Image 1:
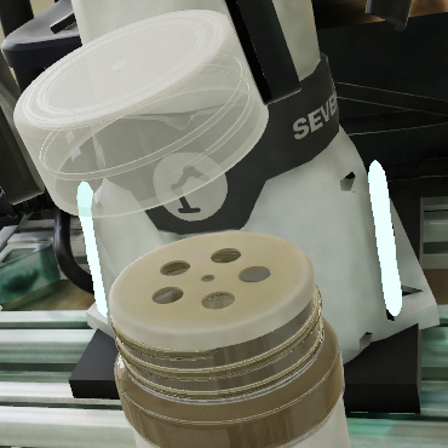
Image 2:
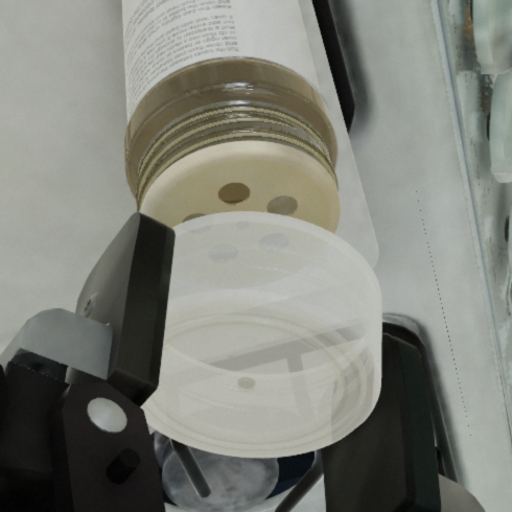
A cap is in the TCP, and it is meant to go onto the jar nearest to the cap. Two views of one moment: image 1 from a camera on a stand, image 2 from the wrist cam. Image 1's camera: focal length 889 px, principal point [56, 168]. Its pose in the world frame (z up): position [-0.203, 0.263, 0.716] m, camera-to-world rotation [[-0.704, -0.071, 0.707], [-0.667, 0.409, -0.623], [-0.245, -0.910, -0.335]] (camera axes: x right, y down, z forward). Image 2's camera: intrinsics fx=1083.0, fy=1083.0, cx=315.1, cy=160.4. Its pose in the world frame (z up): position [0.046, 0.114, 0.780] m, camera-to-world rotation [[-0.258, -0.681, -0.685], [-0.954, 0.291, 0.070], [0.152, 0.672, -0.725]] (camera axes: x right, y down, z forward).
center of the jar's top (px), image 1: [207, 277]
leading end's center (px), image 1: [155, 148]
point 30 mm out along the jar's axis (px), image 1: [176, 133]
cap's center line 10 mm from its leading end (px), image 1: [136, 103]
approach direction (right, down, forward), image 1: [0.25, 0.91, 0.34]
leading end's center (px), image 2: [255, 300]
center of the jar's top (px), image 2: [242, 225]
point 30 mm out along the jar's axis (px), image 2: [259, 347]
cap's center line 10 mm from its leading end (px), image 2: [250, 346]
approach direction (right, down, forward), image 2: [-0.15, -0.67, 0.73]
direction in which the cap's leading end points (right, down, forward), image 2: [0.05, -0.67, 0.74]
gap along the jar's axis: 26 mm
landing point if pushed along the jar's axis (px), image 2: [240, 197]
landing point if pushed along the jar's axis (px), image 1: [182, 266]
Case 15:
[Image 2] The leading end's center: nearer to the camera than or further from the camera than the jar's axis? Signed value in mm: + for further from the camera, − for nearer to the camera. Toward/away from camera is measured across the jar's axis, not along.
-8
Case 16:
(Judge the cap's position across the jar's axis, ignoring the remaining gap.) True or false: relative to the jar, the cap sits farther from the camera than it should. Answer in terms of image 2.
False
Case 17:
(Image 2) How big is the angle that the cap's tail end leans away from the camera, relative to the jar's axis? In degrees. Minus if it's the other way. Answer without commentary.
-1
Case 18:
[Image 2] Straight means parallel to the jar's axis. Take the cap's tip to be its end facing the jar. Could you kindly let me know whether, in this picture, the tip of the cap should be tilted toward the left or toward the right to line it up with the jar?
The tip should be tilted toward the left.
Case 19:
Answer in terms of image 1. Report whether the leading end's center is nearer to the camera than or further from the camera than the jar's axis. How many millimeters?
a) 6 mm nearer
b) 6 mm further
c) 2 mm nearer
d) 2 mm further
b
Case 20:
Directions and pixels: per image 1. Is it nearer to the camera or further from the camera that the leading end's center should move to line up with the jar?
nearer
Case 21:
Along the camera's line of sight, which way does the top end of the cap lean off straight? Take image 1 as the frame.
Toward the camera
